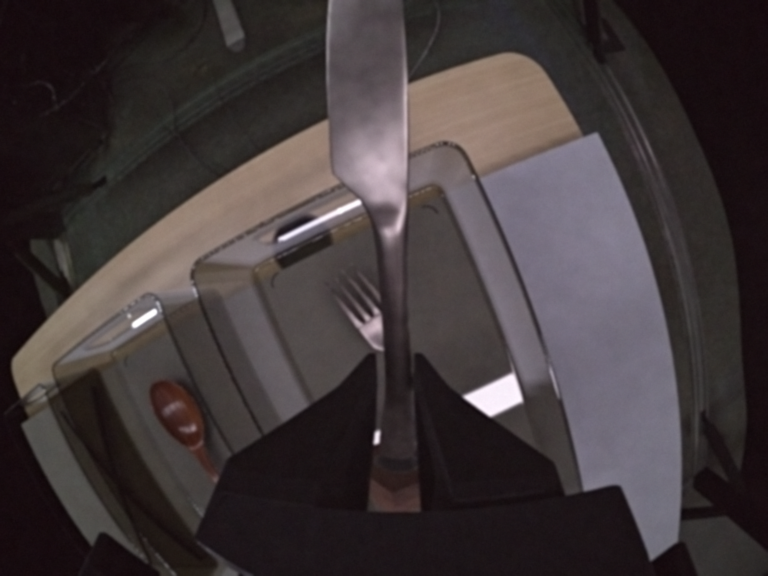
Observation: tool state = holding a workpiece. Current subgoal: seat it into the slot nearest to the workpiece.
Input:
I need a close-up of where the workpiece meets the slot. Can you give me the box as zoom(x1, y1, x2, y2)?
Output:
zoom(330, 360, 460, 490)
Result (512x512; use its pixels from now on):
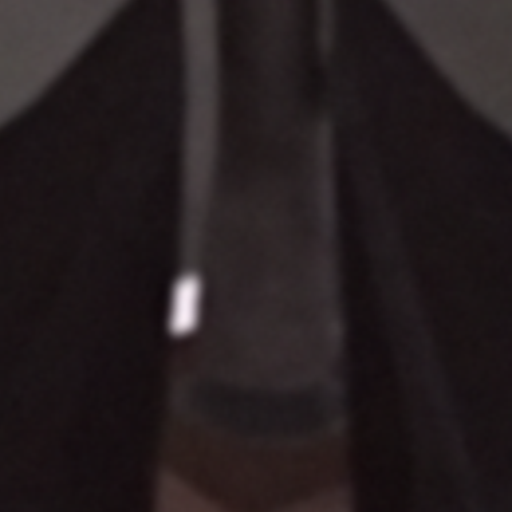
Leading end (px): (264,384)
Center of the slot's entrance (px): (262,404)
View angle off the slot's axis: 25°
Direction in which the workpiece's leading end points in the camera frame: [0.05, 0.86, 0.51]
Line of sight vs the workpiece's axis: 31°
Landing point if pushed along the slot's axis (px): (268,423)
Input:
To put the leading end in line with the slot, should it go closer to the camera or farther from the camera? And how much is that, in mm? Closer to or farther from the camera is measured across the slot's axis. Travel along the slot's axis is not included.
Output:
Farther, 3 mm
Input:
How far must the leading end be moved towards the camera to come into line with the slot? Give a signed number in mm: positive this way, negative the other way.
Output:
-3
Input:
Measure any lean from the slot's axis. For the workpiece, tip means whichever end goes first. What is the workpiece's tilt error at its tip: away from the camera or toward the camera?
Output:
The tip is off by 5° toward the camera.
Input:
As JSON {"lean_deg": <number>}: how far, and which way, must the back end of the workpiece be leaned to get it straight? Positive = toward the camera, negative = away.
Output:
{"lean_deg": 5}
